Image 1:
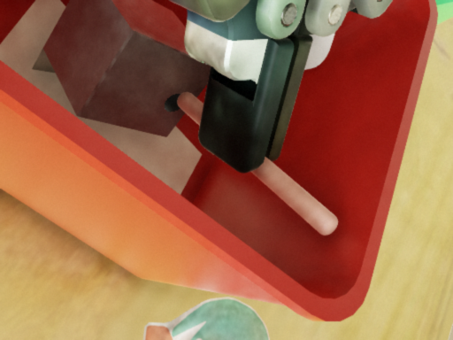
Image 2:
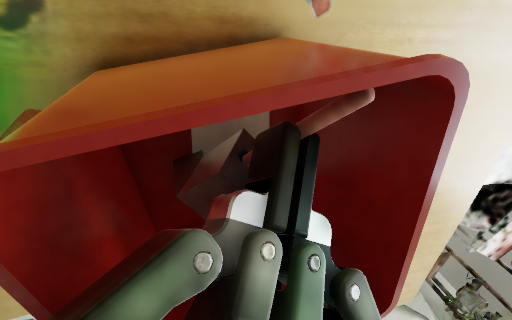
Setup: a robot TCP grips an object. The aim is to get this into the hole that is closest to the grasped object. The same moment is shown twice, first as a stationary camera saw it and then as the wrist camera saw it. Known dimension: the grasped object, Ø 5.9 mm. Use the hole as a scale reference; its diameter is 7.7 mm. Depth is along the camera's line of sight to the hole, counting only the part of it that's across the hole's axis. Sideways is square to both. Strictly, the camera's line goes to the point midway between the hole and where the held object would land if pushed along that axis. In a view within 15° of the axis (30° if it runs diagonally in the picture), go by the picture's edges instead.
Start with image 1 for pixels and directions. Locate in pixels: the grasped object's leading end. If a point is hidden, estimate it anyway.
(182, 97)
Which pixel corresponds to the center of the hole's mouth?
(174, 103)
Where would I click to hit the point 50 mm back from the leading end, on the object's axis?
(289, 191)
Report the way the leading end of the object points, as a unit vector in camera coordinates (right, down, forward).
[-0.63, -0.59, 0.51]
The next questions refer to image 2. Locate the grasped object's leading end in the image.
(246, 161)
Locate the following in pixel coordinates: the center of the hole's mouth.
(244, 156)
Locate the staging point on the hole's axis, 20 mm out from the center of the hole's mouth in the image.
(275, 138)
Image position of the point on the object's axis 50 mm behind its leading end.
(329, 114)
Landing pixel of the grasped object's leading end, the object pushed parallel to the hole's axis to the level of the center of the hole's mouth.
(243, 163)
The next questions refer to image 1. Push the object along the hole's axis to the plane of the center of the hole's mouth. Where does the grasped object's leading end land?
(179, 93)
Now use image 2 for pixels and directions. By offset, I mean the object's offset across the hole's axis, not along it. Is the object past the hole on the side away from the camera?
No
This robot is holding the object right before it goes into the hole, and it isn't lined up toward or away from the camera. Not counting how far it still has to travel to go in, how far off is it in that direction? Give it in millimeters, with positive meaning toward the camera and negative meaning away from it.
+3 mm
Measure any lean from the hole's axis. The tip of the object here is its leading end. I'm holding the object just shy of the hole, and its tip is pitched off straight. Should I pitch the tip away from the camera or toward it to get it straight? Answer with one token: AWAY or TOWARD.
TOWARD
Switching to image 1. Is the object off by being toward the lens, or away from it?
Toward the lens, 3 mm.
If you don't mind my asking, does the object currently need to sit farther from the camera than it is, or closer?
farther
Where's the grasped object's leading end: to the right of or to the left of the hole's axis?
Right
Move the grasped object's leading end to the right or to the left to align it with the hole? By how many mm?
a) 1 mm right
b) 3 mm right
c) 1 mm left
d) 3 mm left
d
